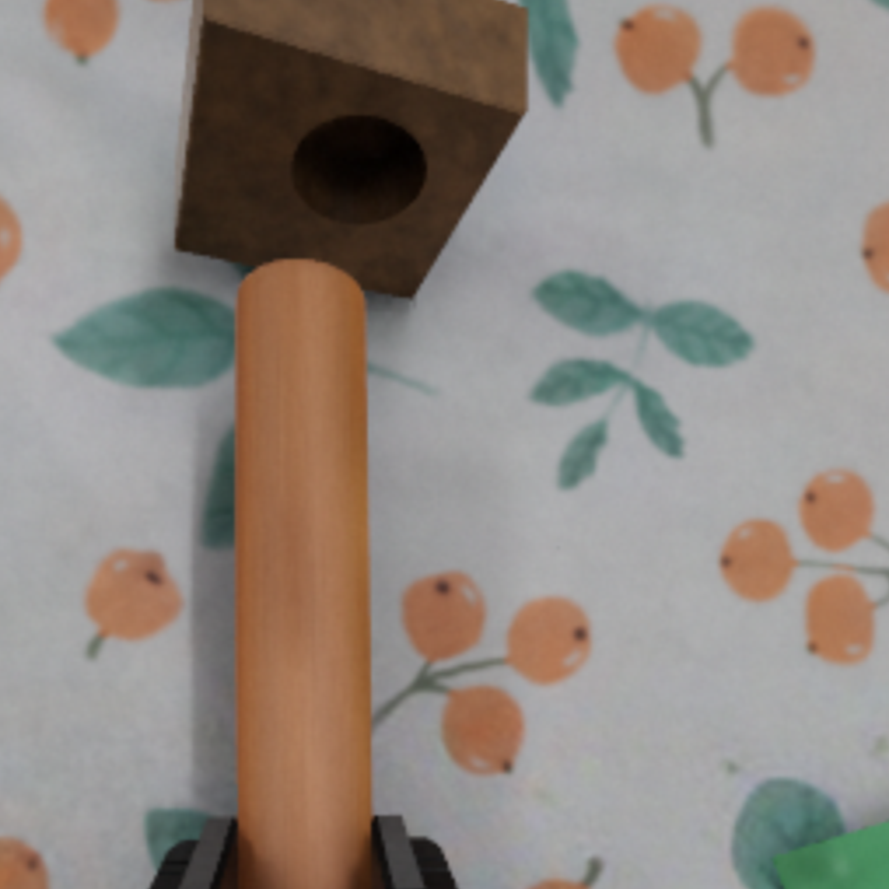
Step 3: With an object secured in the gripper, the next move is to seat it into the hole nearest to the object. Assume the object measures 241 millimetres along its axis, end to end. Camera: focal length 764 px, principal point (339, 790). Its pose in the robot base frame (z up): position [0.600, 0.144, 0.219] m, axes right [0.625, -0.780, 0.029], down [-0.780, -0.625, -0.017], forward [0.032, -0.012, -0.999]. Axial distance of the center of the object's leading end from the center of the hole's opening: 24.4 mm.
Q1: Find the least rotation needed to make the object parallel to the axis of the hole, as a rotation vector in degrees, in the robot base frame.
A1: [0, 0, -1]

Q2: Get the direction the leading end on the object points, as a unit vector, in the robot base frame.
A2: [0.78, 0.63, 0.01]

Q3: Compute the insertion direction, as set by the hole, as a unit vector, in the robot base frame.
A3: [0.78, 0.62, 0.00]

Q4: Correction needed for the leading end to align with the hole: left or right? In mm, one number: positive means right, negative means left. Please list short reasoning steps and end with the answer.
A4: Leading end at (301, 299), hole at (358, 173)
Gap along the axis ≈ 24.4 mm
Pushed straight in, it lands at (301, 181)
Its miss has a component of 57.4 px left
Scale that way ≈ 4.91 px/mm
Offset = 57.4 / 4.91 = 11.7 mm
So: 11.7

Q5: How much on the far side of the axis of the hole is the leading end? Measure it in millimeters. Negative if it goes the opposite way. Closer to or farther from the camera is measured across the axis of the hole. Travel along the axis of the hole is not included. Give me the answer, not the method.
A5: 2.2

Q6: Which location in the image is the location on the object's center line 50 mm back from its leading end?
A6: (302, 543)

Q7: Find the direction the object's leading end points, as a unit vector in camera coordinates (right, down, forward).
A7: [-0.01, -1.00, 0.01]

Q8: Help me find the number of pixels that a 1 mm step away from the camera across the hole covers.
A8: 4.1

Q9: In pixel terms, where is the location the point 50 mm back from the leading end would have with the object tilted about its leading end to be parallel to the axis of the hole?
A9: (300, 543)

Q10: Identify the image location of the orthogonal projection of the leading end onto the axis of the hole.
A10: (358, 293)
